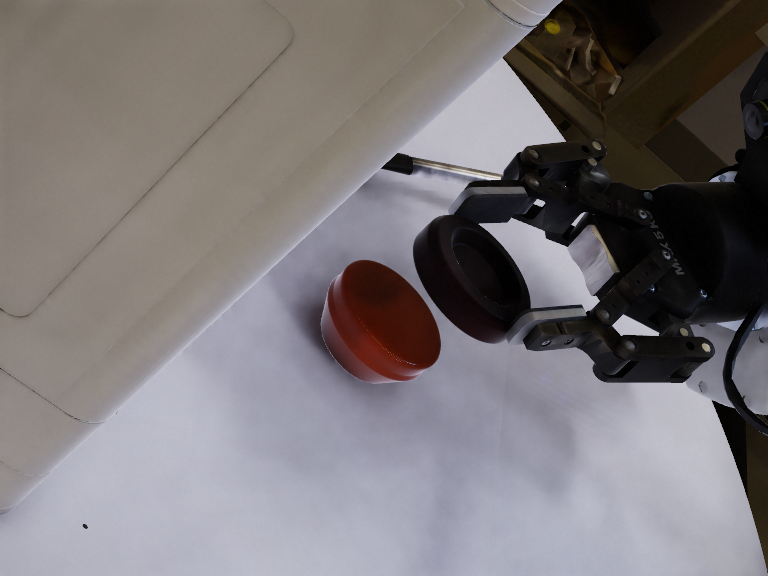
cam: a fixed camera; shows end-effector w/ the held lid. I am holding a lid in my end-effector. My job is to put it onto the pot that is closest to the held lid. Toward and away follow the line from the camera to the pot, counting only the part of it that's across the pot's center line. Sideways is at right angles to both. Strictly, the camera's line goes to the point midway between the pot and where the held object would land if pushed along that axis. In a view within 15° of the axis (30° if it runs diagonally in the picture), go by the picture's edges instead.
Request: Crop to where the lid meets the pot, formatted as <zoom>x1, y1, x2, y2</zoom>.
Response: <zoom>270, 140, 600, 470</zoom>
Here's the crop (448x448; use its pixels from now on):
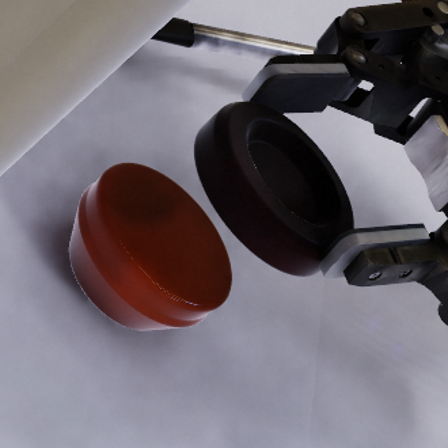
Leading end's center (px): x=260, y=199
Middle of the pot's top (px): x=168, y=233
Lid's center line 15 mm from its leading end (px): x=289, y=175
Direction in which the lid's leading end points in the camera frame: [-0.67, 0.55, 0.50]
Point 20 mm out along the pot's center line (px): x=205, y=202
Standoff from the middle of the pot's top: 41.3 mm
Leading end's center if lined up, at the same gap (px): x=245, y=168
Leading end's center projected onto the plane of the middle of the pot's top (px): x=182, y=263

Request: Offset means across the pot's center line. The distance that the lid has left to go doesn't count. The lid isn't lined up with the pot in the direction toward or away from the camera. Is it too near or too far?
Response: Too near

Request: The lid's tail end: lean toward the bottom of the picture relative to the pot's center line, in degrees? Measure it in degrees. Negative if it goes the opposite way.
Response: +0.9

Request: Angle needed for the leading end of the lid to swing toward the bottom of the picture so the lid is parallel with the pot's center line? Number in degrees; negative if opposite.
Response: +0.9

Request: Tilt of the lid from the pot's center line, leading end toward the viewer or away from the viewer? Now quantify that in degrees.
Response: Toward, 0.5 degrees
